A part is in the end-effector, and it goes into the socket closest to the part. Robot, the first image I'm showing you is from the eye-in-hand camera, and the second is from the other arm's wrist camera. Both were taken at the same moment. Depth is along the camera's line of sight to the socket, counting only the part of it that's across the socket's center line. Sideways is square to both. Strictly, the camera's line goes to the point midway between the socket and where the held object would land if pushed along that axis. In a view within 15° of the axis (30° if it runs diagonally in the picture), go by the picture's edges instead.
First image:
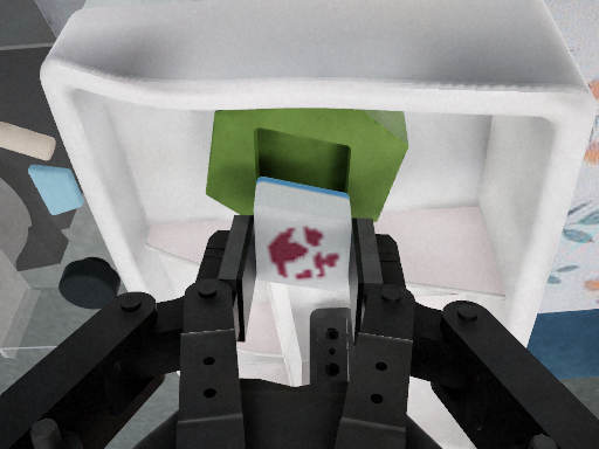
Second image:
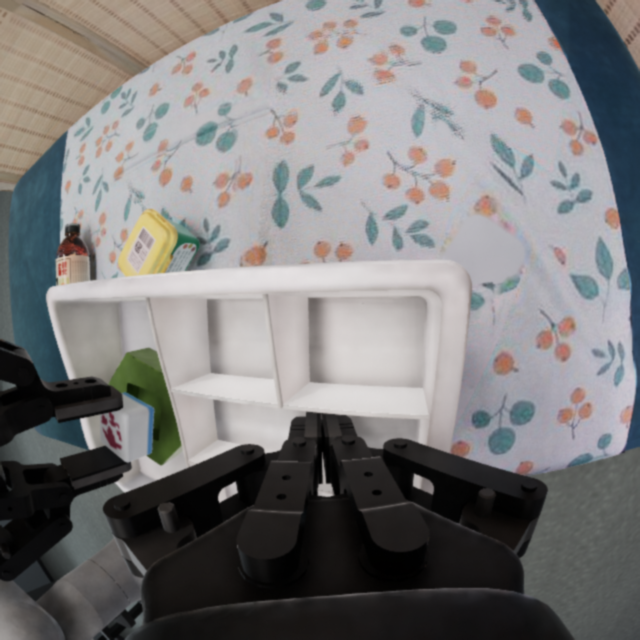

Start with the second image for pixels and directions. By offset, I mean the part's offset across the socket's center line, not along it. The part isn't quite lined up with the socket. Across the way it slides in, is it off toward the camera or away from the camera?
toward
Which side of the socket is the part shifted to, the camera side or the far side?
The camera side, 8.8 mm.
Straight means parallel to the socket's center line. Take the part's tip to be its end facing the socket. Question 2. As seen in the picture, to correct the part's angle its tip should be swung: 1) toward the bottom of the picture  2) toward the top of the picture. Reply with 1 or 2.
2
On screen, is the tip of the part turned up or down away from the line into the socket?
down
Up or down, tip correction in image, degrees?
Up 6°
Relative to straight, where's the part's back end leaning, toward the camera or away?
It's leaning away from the camera.
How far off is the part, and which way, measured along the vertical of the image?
4.7 mm toward the bottom
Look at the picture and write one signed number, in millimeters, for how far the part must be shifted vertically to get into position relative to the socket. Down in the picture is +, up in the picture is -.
-4.7 mm
